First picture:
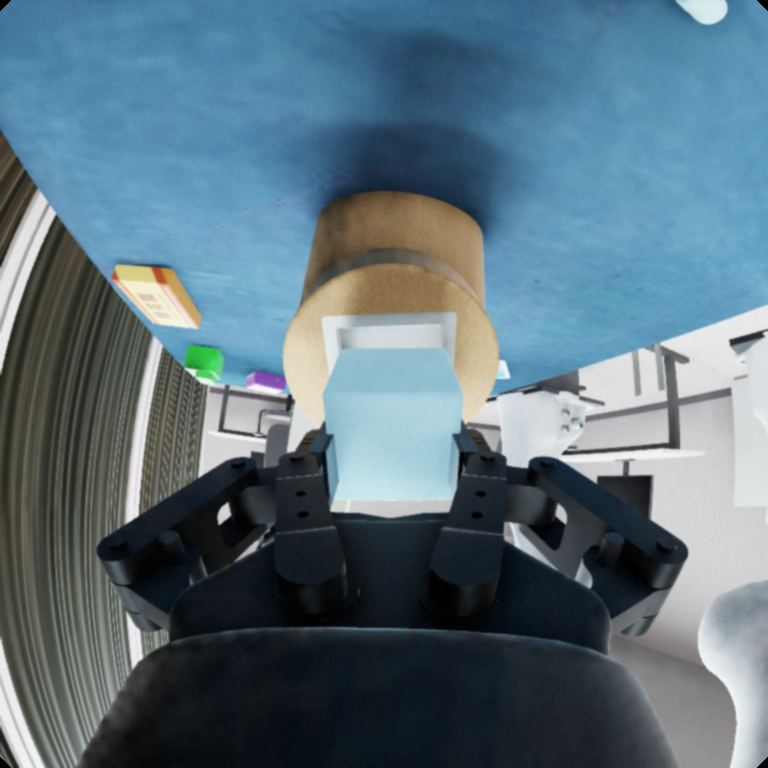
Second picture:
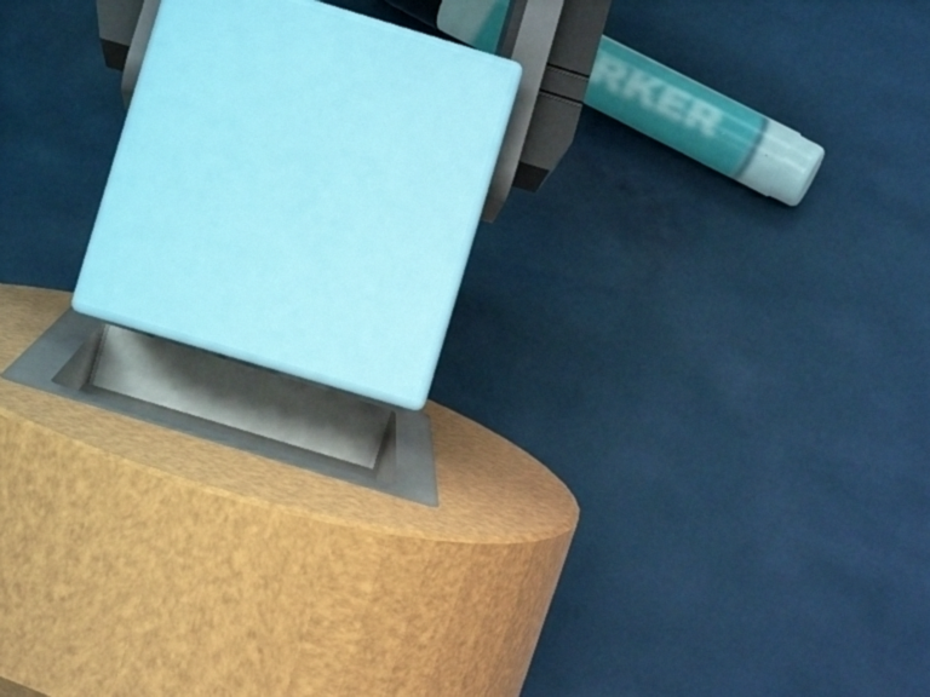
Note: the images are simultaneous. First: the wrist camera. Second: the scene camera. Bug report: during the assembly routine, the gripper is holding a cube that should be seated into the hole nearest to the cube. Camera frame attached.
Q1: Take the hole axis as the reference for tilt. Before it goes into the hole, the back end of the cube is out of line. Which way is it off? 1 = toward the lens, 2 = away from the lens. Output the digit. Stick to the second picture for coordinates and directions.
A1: 2
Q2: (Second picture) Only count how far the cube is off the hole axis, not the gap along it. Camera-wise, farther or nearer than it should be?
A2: Nearer
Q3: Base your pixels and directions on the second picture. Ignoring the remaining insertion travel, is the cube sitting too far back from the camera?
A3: No.
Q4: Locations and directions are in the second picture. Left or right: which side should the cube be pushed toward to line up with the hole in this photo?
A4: left
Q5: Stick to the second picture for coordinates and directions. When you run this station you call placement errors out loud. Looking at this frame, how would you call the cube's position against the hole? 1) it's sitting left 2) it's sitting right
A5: 2
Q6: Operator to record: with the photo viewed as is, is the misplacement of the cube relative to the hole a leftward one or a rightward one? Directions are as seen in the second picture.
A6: Rightward
